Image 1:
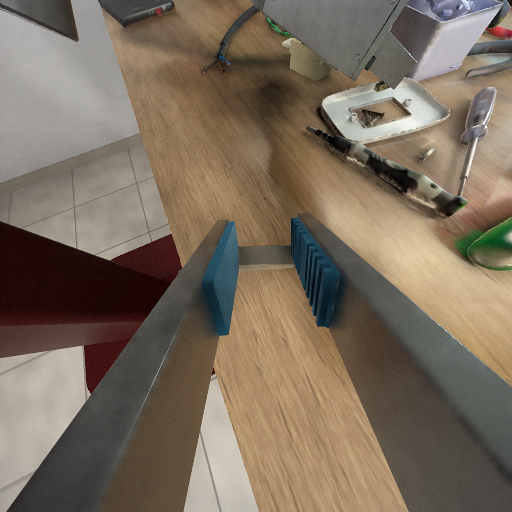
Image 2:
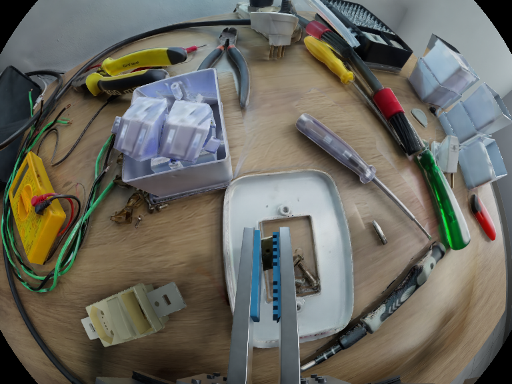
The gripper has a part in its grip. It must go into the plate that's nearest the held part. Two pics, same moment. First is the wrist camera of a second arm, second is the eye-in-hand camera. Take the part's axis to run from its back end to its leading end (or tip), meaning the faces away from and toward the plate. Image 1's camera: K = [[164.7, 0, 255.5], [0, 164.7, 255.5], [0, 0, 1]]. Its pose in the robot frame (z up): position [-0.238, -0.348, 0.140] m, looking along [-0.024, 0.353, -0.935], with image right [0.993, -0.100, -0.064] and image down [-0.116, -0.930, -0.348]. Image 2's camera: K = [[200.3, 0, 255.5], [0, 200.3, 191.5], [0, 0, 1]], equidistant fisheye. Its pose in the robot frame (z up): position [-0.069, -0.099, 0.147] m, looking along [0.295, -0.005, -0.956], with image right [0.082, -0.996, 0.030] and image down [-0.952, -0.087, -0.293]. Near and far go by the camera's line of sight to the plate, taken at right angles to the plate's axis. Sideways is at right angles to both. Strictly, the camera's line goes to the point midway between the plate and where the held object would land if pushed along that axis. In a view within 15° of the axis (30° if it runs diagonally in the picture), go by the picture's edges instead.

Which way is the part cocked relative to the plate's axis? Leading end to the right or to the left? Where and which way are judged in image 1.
Right
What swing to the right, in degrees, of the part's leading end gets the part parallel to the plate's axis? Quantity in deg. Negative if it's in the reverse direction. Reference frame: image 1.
-8
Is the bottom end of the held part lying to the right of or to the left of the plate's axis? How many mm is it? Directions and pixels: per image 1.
8.3 mm left
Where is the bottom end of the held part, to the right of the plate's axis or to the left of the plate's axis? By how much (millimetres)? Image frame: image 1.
8.3 mm left
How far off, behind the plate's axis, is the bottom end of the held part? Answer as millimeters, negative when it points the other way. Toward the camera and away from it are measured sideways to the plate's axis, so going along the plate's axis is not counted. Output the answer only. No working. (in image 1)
16.8
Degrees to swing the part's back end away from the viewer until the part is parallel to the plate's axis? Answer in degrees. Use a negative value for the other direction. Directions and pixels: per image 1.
5
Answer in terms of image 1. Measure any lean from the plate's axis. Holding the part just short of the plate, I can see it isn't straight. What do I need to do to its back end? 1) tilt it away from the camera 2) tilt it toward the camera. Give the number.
1
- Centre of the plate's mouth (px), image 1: (382, 107)
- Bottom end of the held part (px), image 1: (384, 87)
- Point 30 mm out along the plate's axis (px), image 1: (401, 72)
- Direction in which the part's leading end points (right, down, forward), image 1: [0.22, 0.33, 0.92]
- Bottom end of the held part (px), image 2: (267, 252)
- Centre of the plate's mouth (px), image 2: (292, 258)
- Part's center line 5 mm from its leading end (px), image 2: (267, 253)
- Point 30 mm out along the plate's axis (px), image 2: (303, 260)
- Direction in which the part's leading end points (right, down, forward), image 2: [-0.01, 0.14, 0.99]
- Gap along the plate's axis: 9.1 mm
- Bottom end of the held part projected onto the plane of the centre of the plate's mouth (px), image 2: (266, 252)
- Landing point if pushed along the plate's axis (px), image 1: (379, 97)
